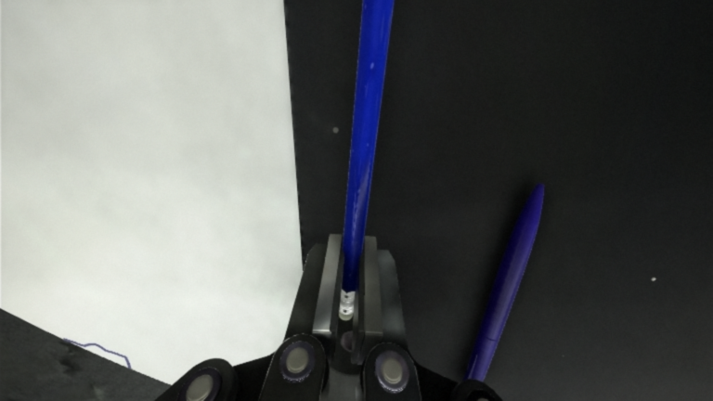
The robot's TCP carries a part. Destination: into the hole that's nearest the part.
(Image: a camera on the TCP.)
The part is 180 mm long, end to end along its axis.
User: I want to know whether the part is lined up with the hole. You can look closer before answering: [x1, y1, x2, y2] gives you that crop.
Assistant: [270, 250, 410, 390]
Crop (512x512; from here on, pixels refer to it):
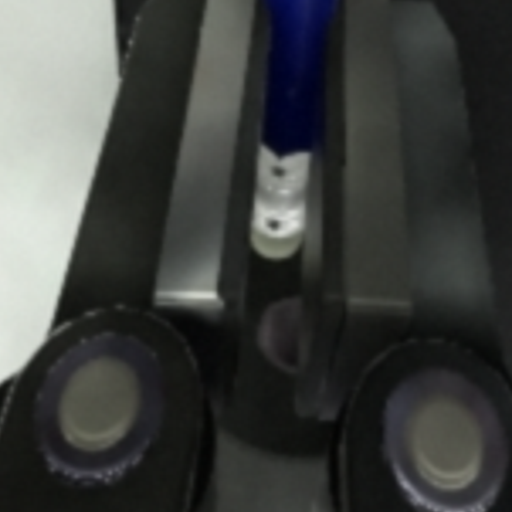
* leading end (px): (274, 245)
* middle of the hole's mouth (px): (299, 333)
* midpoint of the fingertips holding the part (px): (296, 1)
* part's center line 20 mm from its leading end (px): (288, 111)
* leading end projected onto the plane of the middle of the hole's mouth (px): (270, 304)

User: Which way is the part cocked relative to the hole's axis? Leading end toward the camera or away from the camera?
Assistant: away

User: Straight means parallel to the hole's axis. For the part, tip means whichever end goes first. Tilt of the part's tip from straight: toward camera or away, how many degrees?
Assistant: Away, 6°

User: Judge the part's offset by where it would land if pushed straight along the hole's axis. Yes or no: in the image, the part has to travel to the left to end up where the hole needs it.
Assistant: No

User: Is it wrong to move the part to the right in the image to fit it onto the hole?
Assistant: No

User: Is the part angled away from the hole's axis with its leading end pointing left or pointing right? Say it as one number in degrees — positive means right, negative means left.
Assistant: -1

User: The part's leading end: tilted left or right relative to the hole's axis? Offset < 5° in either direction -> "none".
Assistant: none

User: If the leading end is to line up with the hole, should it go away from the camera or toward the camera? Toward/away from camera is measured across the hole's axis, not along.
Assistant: toward

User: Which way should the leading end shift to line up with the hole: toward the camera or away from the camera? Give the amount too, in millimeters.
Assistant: 3.3 mm toward
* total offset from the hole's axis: 4.9 mm
